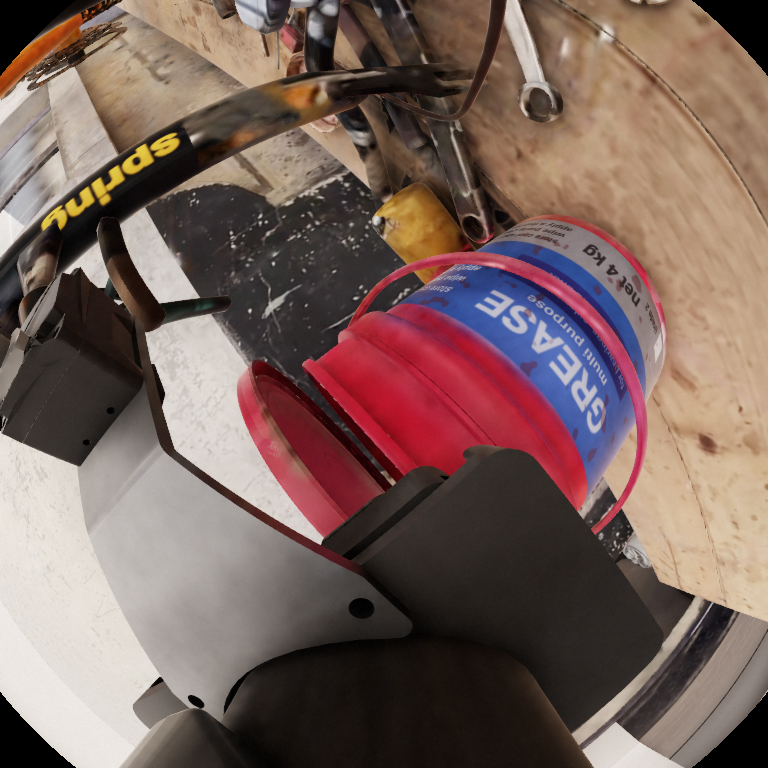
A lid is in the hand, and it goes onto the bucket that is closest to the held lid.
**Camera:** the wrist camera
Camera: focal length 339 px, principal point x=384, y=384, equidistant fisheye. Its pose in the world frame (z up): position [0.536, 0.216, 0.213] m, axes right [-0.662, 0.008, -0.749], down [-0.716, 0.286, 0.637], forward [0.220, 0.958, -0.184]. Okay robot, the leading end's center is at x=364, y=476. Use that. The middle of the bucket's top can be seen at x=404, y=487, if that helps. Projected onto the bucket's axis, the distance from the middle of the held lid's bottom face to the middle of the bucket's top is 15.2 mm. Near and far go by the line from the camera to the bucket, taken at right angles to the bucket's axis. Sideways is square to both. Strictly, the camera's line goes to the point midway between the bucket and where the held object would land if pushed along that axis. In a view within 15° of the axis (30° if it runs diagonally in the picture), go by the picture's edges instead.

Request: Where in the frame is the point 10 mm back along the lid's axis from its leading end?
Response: x=353, y=485

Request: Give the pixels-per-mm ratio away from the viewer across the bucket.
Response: 0.1

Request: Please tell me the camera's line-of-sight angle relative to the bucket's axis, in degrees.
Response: 88.3

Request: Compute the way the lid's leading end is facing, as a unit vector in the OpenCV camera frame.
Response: [0.75, -0.66, 0.08]

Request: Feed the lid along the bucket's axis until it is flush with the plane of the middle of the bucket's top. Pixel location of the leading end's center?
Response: x=380, y=461

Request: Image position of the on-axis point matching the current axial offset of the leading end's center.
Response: x=386, y=502

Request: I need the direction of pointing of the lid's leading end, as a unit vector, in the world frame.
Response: [0.00, -0.10, -0.99]

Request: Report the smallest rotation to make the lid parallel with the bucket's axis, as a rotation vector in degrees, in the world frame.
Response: [6, 0, 0]

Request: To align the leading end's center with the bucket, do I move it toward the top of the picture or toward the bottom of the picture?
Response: Down

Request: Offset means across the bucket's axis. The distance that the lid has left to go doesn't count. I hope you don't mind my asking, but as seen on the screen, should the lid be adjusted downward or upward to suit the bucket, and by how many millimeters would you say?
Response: Downward, 23 mm

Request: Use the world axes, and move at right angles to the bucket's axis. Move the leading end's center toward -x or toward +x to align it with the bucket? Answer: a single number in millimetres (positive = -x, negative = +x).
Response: 23

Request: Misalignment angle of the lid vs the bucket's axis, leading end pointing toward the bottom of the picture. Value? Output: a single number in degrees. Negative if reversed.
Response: 0.2

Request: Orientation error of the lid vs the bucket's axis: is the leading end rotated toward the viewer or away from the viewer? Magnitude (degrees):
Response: 5.8° toward

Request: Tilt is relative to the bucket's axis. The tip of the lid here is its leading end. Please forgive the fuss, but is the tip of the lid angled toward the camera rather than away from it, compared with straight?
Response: Yes
